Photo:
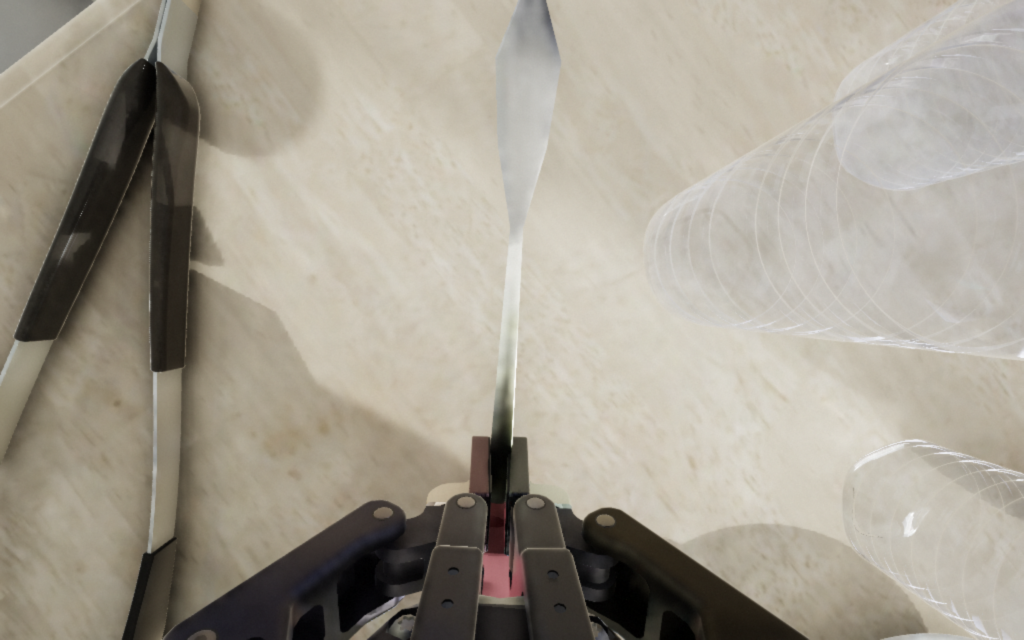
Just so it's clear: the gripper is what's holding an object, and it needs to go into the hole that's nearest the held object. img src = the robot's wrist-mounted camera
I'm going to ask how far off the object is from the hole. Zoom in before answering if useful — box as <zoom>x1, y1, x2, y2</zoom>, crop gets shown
<zoom>430, 430, 560, 560</zoom>
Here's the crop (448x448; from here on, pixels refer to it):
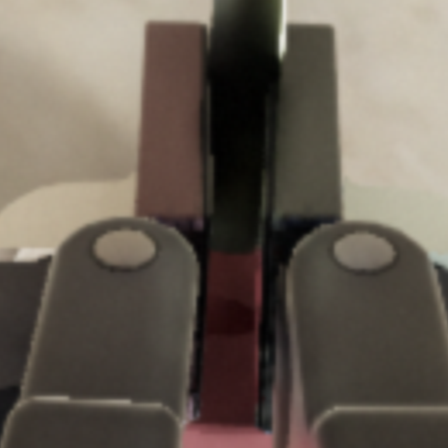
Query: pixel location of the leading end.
[231, 251]
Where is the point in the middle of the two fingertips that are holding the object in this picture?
[240, 105]
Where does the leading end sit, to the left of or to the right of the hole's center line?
Right
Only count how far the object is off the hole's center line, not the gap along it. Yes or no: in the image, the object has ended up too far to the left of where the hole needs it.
No
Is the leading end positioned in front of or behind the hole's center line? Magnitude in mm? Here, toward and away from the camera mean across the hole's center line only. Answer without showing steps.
In front, 1.6 mm
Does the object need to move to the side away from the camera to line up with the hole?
Yes
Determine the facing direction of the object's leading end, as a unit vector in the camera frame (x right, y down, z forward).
[-0.07, 0.97, 0.23]
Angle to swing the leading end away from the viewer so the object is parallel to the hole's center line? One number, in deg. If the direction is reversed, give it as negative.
+6
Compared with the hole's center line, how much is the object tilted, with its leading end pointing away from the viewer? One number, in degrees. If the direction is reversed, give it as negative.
-6
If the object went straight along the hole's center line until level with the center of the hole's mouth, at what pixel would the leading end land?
[226, 327]
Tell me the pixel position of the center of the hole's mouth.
[205, 314]
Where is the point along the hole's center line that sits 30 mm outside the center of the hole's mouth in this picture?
[223, 64]
